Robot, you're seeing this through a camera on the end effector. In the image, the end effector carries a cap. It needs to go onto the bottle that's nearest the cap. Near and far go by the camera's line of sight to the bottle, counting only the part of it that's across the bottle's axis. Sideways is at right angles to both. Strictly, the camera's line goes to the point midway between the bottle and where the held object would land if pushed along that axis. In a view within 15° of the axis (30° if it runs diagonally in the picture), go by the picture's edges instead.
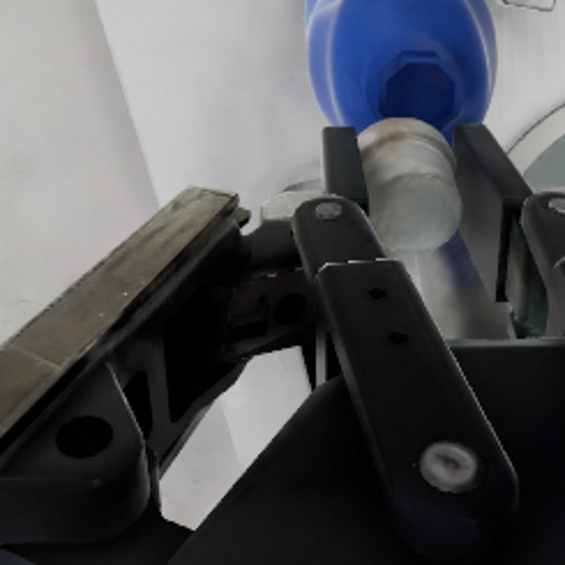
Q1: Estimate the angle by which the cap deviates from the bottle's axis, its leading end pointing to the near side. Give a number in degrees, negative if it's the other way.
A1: 5.8
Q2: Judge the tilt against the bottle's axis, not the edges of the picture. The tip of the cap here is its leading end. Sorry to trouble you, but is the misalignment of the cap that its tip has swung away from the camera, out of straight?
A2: No
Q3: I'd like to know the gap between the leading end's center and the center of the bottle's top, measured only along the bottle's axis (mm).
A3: 3.4 mm
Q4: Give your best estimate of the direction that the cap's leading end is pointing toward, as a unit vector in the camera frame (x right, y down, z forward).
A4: [0.02, -0.34, 0.94]
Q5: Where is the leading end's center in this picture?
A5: (398, 166)
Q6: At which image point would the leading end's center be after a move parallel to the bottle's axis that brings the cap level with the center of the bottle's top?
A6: (396, 162)
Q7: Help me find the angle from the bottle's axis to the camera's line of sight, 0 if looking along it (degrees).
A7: 15.1 deg
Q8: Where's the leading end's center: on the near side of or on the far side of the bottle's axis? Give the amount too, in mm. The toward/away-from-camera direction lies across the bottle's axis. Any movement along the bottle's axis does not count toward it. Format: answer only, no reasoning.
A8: far side, 12.7 mm
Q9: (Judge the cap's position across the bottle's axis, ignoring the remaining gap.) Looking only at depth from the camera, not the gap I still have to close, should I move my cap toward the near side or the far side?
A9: Toward the near side.
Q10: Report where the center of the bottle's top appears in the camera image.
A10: (420, 97)
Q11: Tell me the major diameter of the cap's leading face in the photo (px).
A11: 109 px
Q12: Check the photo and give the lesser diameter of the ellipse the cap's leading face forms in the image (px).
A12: 98 px
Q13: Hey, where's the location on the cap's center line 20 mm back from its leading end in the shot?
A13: (411, 205)
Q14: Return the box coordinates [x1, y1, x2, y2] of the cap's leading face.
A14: [343, 116, 452, 215]
